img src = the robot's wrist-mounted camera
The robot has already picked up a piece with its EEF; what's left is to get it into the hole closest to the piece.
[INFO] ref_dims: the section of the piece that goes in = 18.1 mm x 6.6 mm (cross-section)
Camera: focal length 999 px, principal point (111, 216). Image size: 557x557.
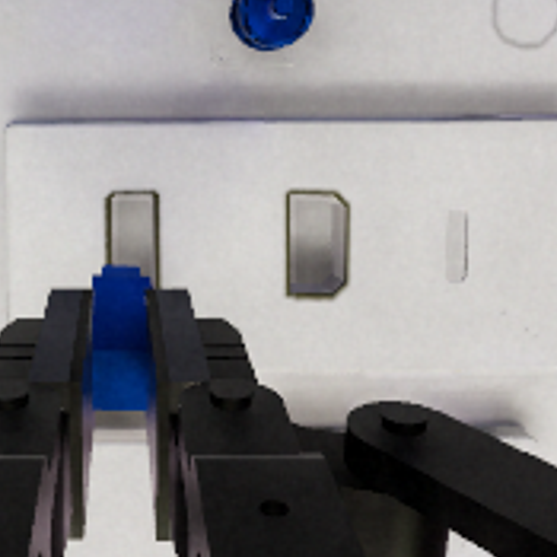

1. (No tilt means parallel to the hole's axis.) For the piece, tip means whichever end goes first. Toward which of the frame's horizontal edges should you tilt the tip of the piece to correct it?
Toward the bottom edge
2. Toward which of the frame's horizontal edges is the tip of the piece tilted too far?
Toward the top edge
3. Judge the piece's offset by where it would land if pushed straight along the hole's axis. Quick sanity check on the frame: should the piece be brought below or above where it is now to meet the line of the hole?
Above
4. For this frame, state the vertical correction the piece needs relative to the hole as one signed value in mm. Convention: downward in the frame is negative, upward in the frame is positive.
+8 mm
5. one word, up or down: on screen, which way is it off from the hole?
down
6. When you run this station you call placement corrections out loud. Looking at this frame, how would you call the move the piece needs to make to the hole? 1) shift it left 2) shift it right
2
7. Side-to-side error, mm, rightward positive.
-3 mm
